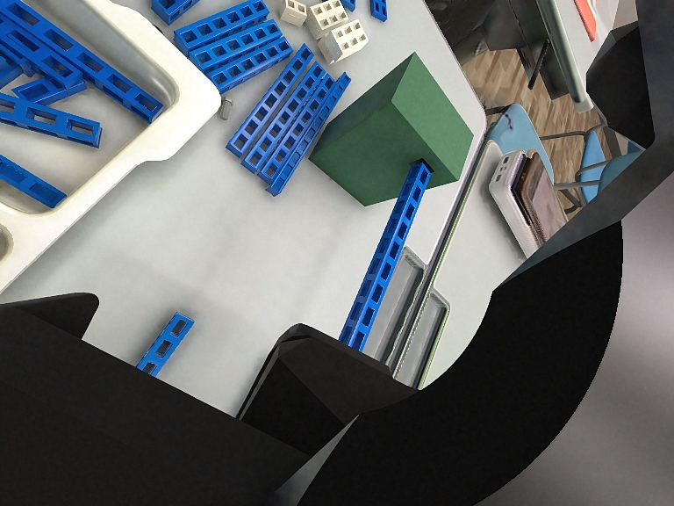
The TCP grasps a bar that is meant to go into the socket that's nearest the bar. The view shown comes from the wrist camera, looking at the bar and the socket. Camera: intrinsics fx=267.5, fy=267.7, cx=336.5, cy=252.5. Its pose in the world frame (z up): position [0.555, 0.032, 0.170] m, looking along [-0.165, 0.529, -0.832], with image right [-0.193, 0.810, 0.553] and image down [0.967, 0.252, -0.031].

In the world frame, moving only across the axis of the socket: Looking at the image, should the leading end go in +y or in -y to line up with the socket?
+y
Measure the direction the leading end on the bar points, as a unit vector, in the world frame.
[-0.96, 0.27, 0.01]
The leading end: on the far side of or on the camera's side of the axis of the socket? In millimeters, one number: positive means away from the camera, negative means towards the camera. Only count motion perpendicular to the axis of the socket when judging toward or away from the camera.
-2.7
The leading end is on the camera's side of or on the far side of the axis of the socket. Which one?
camera's side
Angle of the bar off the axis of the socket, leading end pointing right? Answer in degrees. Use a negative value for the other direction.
1
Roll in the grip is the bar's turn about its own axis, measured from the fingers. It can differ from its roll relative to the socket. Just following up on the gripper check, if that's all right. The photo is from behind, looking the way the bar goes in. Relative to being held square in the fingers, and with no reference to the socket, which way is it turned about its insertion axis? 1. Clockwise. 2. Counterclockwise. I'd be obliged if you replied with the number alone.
1
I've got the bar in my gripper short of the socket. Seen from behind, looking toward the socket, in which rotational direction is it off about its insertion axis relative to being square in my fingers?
Clockwise
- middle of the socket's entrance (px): x=421, y=167
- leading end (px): x=421, y=169
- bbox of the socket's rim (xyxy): [408, 157, 435, 176]
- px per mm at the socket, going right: 1.8
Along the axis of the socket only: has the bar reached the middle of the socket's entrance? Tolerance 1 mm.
no
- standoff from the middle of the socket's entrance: 3.7 mm
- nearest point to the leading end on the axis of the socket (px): x=419, y=172
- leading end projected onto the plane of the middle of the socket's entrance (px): x=423, y=164
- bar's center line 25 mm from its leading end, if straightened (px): x=407, y=206
